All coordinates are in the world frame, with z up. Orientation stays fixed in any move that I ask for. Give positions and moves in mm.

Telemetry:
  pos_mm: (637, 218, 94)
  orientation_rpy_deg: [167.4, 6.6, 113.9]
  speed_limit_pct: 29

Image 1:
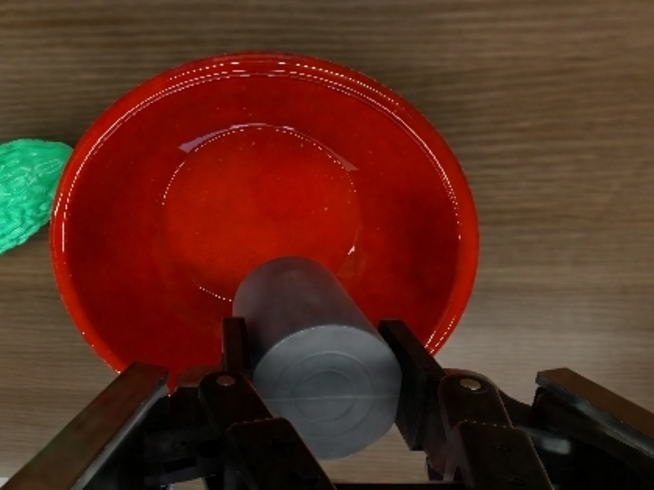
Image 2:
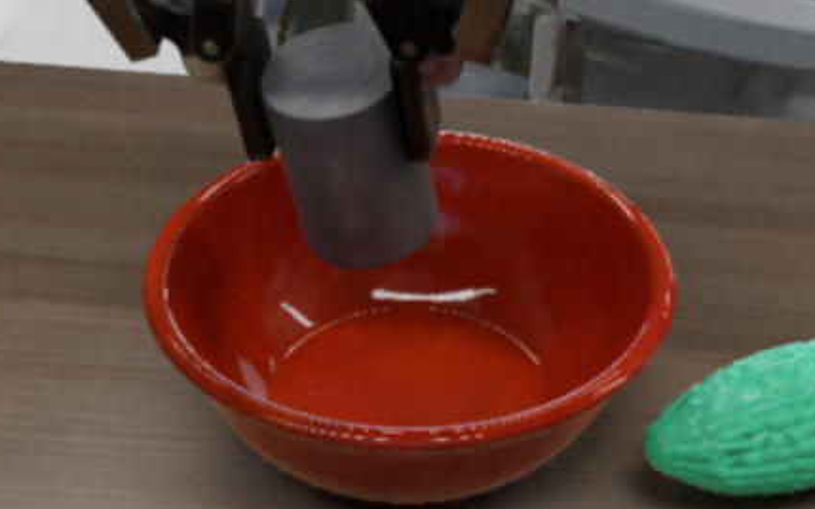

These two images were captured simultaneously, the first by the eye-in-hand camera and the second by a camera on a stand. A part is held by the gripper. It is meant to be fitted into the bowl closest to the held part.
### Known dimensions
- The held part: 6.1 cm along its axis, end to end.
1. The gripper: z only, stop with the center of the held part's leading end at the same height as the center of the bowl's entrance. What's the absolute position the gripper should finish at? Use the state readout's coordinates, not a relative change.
(637, 218, 87)
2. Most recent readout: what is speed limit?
29%
